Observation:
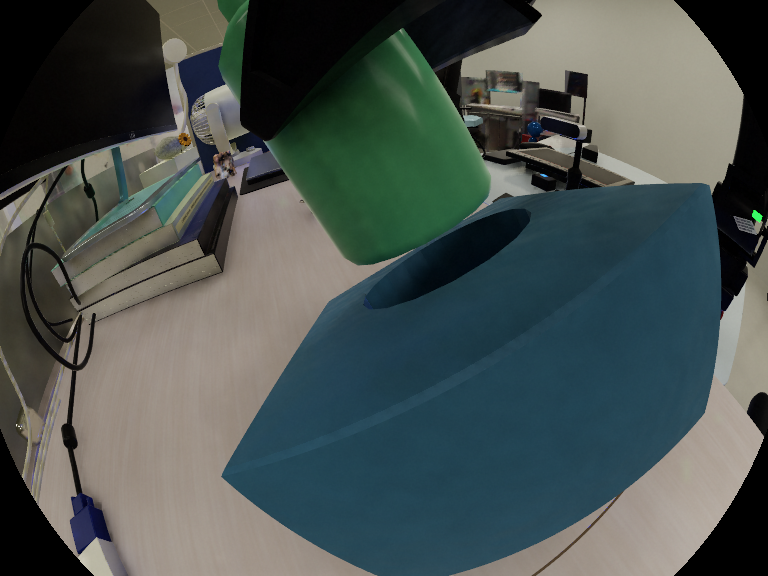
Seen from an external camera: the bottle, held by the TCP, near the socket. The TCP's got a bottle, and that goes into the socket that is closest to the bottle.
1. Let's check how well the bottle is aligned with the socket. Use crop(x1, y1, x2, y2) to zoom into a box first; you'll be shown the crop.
crop(220, 20, 580, 380)
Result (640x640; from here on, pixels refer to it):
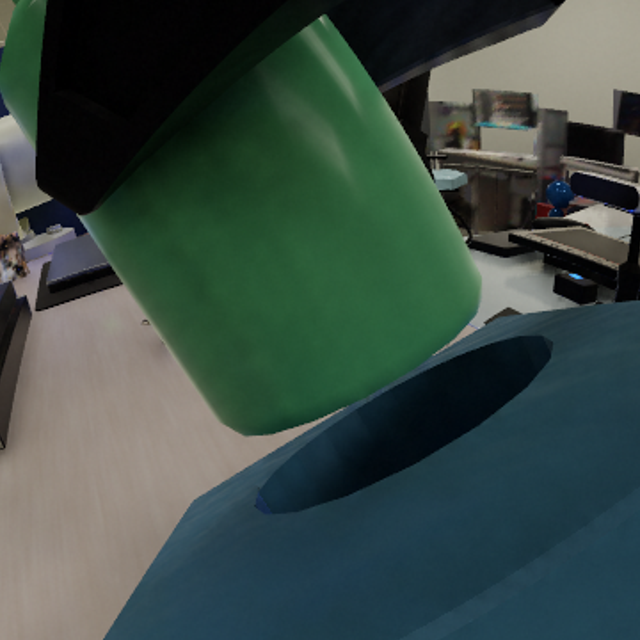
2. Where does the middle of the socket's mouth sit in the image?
(398, 414)
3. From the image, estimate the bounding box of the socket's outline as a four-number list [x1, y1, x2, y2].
[254, 335, 552, 513]
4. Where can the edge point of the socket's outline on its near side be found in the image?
(425, 458)
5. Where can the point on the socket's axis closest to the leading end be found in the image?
(359, 348)
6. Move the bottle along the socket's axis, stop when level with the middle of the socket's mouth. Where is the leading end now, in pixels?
(388, 415)
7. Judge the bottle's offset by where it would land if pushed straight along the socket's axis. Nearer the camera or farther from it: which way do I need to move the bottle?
Nearer the camera.
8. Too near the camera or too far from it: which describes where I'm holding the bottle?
Too far from it.
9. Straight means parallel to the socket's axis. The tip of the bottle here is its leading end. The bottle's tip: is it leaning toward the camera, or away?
away
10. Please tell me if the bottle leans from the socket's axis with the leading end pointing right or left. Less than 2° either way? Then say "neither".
neither
